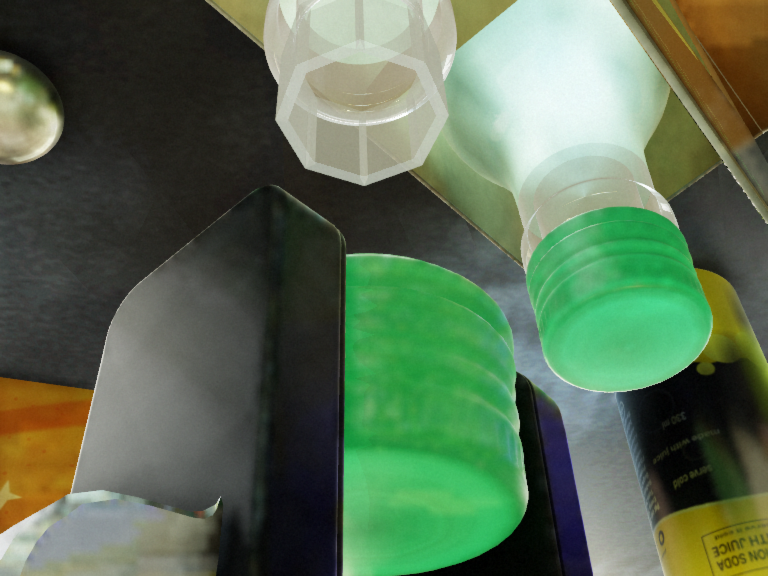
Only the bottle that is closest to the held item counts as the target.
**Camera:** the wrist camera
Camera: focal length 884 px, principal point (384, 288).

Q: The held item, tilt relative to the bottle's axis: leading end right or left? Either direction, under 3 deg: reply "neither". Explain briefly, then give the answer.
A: Leading end at (368, 335)
10 mm back along its center line: (368, 432)
If it were straight, that would be at (370, 426)
The difference has a component of 3.0 px left
At about 12.15 px/mm, that's 3.0 / 12.15 = 0.2 mm
Its tail end leans asin(0.2 / 10) = 1° that way, so its leading end points right
=> neither
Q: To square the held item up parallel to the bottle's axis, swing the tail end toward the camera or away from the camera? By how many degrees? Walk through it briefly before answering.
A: If it were straight, the held item would be seen about 48° from end-on
It's seen about 54° from end-on
Its tail end leans 54 - 48 = 6° away from the camera, so its leading end points toward the camera
=> toward, 6 deg
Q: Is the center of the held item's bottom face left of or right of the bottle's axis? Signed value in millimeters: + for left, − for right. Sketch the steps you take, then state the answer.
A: Leading end at (368, 335), bottle at (362, 118)
Gap along the axis ≈ 34.3 mm
Pushed straight on, it lands at (362, 116)
Its miss has a component of 0.6 px left
Scale that way ≈ 8.53 px/mm
Offset = 0.6 / 8.53 = 0.1 mm
=> 0.1
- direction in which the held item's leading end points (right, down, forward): [-0.01, -0.77, 0.64]
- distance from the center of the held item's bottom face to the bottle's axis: 0.2 mm
